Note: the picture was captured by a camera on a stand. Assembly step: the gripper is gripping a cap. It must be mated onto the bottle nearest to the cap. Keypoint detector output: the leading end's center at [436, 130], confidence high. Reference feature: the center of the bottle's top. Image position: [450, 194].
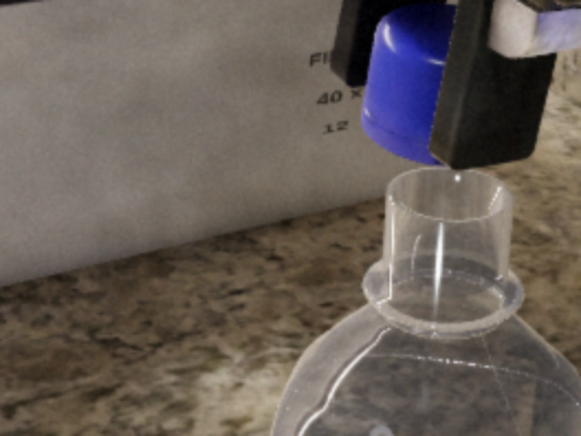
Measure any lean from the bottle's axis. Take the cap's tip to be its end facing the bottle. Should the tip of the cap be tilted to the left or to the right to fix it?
The tip should be tilted to the right.
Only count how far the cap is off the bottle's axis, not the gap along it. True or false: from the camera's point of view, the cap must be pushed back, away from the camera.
False
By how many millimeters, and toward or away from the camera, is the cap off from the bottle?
9.7 mm away from the camera.
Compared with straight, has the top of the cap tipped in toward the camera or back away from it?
It has tipped 3 degrees in toward the camera.
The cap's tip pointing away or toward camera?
away
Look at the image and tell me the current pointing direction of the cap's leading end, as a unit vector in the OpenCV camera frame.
[-0.17, 0.86, 0.47]
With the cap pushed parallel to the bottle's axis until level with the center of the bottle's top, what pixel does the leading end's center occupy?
[433, 172]
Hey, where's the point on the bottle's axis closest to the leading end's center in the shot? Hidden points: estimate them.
[453, 152]
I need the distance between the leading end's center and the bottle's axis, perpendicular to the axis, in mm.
10.4
